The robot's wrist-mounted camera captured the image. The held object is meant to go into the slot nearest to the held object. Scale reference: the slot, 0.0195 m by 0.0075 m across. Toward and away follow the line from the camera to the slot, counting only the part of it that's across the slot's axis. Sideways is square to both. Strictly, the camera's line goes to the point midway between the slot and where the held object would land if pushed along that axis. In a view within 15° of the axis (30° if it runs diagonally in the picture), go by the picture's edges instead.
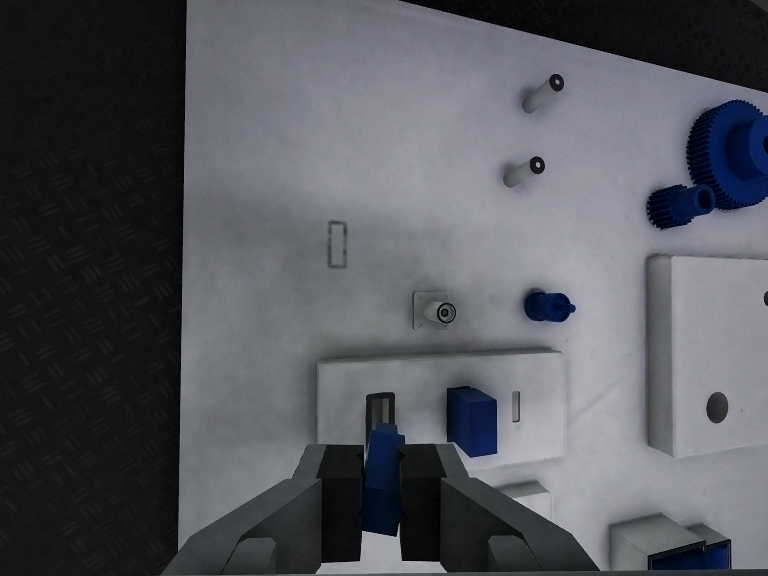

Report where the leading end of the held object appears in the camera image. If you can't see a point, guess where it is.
(381, 453)
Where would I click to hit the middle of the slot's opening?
(380, 422)
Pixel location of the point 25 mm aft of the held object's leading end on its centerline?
(380, 508)
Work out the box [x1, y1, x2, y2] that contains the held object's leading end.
[365, 421, 397, 484]
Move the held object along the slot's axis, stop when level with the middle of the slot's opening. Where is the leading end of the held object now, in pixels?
(362, 414)
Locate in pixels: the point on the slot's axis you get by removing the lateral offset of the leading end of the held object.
(404, 463)
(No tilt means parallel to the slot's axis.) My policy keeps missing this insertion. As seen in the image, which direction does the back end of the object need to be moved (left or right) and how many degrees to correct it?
Right, 12 degrees
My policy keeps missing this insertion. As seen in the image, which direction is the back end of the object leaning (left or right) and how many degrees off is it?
Left, 12 degrees
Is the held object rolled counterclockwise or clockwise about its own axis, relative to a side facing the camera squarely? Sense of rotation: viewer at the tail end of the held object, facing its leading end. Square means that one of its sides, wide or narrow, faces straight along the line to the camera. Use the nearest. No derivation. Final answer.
Clockwise
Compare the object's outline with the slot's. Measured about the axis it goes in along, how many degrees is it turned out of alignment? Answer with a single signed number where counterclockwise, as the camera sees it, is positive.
-10 degrees
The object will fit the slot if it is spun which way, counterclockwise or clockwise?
counterclockwise
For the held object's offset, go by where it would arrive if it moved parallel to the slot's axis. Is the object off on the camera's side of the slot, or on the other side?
the camera's side
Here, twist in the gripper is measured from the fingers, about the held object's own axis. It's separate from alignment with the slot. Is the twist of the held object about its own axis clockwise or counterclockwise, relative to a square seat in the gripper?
Clockwise
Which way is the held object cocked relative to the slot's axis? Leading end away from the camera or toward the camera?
Away
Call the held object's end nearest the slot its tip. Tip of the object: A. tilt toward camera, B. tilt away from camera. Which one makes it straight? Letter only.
A
